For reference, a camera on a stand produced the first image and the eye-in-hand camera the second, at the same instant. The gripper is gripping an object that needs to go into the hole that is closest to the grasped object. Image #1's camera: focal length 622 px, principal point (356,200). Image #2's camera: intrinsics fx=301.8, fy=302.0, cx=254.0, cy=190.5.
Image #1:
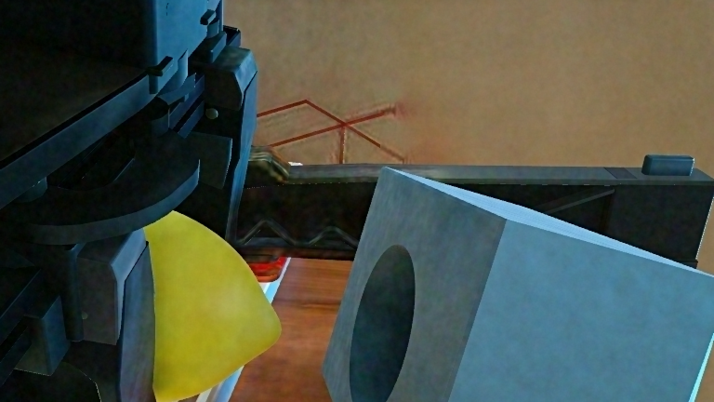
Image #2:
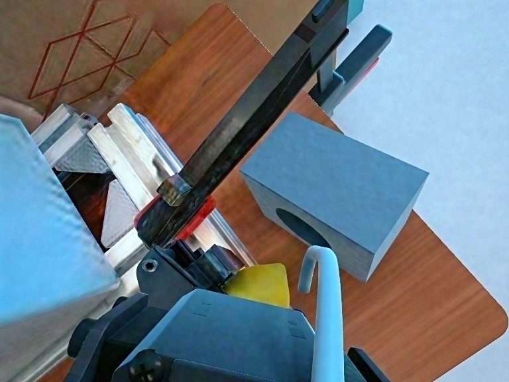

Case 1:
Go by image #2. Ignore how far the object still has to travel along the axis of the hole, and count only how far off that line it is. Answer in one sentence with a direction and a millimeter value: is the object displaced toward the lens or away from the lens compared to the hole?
It is displaced 5 mm away from the lens.

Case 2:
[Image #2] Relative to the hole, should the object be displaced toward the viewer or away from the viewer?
Toward the viewer

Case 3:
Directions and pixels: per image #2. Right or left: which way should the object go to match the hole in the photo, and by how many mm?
Left, 3 mm

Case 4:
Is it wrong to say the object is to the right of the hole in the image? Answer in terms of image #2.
No

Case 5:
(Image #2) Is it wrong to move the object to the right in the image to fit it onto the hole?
Yes
